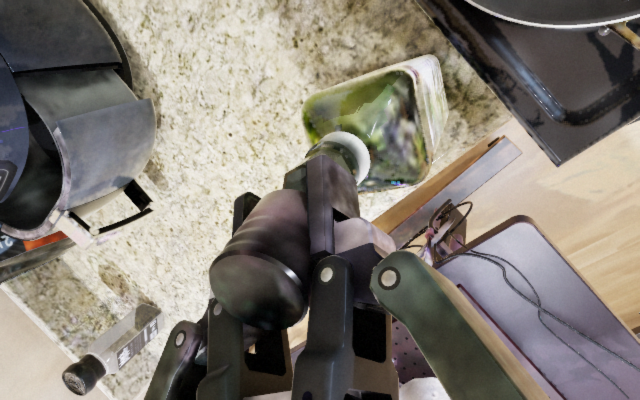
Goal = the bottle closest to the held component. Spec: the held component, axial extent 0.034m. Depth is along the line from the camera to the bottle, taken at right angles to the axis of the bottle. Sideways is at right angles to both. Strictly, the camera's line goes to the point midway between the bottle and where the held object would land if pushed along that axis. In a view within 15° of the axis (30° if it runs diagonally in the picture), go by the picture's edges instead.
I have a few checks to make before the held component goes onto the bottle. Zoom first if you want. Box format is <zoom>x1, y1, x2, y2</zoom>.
<zoom>210, 110, 460, 360</zoom>
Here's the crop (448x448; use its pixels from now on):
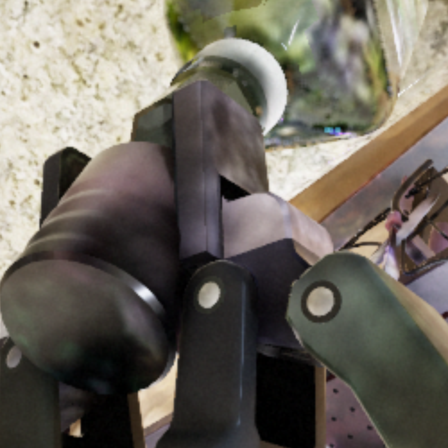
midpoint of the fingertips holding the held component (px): (150, 139)
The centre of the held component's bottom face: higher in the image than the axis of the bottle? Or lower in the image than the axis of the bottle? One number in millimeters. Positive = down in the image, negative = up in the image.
6.1
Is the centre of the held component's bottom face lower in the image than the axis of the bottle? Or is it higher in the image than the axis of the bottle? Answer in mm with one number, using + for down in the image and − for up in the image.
6.1
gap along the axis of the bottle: 33.8 mm
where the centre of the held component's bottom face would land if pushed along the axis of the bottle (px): (208, 148)
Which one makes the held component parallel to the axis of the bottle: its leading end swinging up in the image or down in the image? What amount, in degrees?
down, 9°
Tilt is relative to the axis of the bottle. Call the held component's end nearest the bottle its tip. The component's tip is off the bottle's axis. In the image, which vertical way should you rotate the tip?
Down
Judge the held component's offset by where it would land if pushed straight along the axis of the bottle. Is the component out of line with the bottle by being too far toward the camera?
Yes
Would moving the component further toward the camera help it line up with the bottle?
No
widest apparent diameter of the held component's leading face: 155 px
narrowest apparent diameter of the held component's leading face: 118 px
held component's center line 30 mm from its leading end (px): (93, 312)
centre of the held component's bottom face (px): (151, 208)
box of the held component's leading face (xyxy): [79, 141, 227, 268]
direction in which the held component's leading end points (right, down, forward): [0.27, -0.51, 0.82]
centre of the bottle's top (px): (174, 146)
